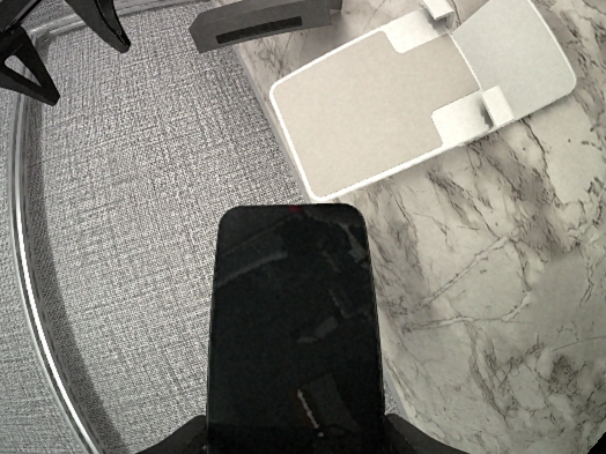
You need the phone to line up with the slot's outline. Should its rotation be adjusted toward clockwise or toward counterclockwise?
It should be adjusted toward counterclockwise.

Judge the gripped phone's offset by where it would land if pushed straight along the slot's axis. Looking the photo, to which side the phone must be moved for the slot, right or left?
Left

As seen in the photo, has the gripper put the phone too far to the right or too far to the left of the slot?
It has put it too far to the right.

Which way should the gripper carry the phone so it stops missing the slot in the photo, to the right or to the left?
It should carry it to the left.

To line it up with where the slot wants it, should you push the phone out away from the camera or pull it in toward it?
Pull in
